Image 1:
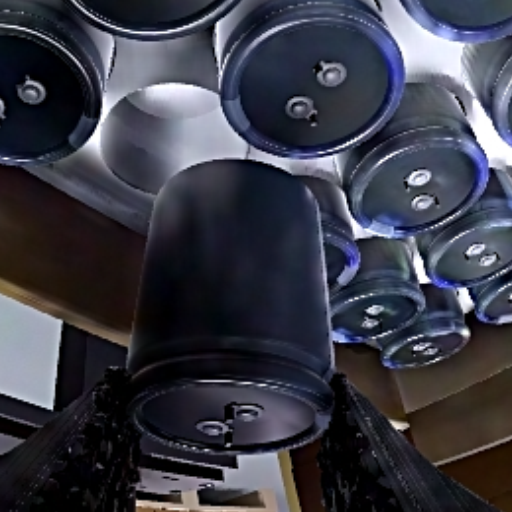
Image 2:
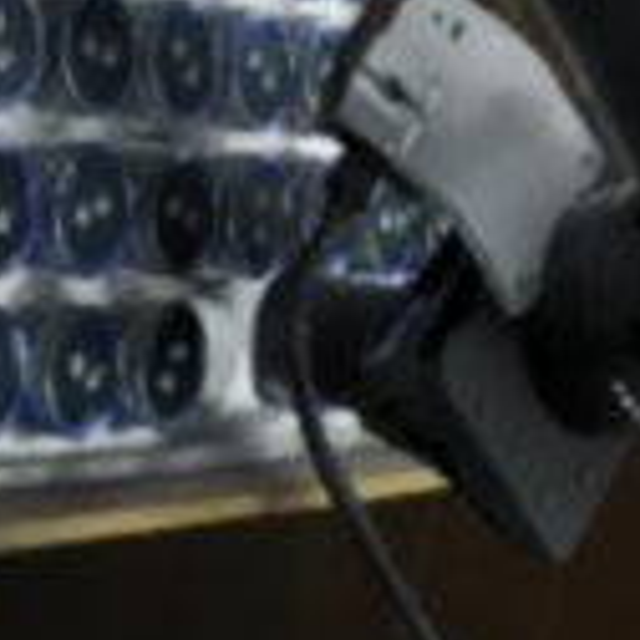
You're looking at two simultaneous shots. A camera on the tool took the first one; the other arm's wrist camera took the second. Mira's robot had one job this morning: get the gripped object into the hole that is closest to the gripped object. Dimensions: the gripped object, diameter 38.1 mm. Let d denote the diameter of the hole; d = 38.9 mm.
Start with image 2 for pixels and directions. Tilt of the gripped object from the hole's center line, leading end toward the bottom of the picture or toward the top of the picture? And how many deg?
2° up
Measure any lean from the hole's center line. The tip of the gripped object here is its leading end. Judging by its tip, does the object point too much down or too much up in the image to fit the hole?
up
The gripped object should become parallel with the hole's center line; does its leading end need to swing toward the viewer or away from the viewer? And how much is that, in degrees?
6° toward
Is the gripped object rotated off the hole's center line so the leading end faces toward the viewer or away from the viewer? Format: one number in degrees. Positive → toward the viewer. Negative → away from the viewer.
-6
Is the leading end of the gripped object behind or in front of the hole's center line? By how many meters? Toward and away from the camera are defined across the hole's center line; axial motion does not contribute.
0.0093 m behind
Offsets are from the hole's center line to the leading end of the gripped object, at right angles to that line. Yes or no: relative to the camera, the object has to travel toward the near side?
Yes
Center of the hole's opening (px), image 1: (174, 145)
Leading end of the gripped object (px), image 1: (236, 217)
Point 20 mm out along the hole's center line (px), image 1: (172, 203)
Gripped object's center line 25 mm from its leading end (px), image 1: (232, 308)
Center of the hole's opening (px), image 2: (208, 354)
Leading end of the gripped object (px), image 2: (285, 329)
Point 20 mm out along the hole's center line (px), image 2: (254, 362)
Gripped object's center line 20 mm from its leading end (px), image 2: (329, 338)
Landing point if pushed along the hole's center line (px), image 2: (228, 320)
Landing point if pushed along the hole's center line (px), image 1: (230, 144)
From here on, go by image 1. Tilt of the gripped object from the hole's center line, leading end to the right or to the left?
Right
